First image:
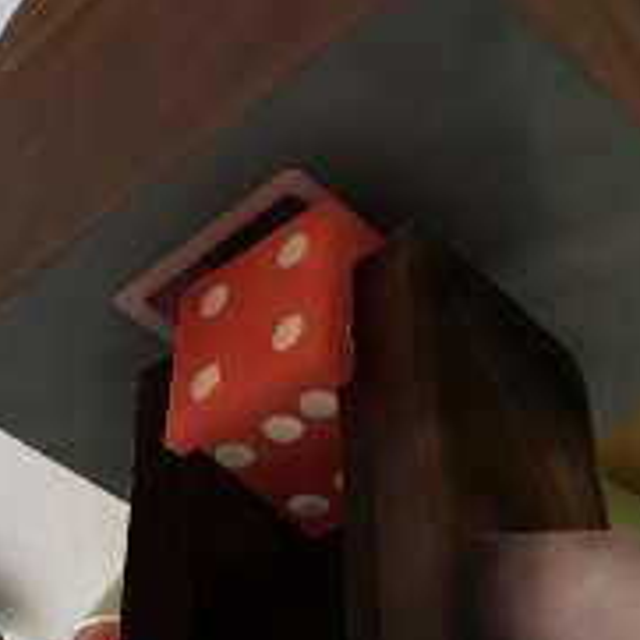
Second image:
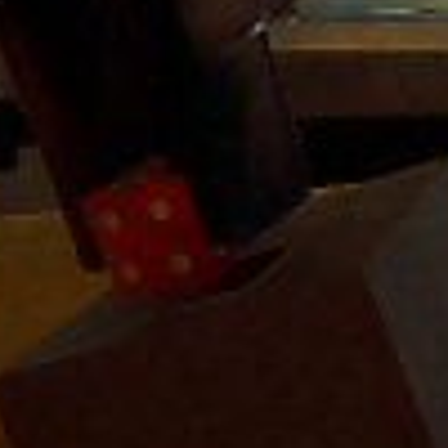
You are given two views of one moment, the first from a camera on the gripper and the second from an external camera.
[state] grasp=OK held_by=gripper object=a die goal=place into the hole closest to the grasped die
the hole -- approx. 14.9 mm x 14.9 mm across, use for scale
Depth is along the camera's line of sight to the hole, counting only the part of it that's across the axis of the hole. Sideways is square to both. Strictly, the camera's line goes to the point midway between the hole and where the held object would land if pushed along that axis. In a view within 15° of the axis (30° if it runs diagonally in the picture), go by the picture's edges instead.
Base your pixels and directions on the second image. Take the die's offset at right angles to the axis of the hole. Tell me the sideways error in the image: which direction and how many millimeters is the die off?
Left, 3.2 mm

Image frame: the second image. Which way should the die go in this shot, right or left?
It should go right.

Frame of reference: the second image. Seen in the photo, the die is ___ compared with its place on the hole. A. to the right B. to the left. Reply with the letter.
B

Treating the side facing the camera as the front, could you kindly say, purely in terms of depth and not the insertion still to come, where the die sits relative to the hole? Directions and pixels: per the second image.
Behind it

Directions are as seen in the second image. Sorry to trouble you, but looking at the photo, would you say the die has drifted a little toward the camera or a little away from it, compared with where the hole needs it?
away

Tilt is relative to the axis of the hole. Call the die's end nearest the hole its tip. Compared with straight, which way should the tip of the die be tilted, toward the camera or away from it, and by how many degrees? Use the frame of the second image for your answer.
Toward the camera, 6°

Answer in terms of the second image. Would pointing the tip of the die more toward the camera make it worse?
No
